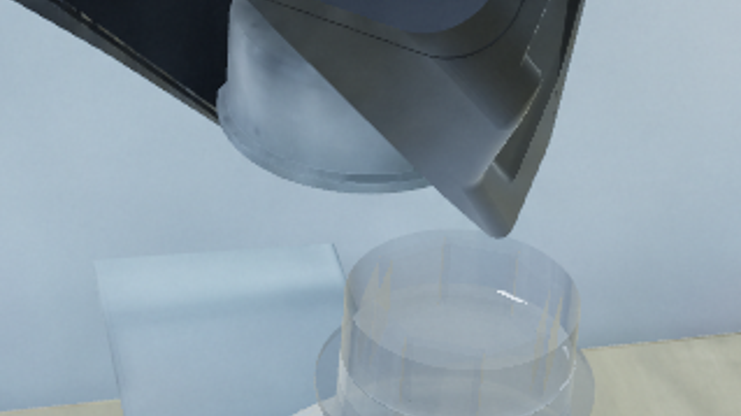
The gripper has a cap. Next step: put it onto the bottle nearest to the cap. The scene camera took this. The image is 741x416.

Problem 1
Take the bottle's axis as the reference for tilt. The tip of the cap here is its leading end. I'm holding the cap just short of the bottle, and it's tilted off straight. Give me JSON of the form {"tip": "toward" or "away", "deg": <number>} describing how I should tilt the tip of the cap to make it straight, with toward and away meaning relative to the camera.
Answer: {"tip": "toward", "deg": 2}

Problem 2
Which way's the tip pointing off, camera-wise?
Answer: Away from the camera.

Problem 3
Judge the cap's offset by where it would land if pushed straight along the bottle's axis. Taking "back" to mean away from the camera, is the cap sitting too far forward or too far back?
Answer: too far forward

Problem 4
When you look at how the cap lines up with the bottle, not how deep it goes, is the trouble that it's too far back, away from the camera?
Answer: No

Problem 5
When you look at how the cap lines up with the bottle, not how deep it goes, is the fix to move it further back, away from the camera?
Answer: Yes

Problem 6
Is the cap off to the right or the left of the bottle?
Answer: It's off to the left.

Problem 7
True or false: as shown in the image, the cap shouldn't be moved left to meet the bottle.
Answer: True
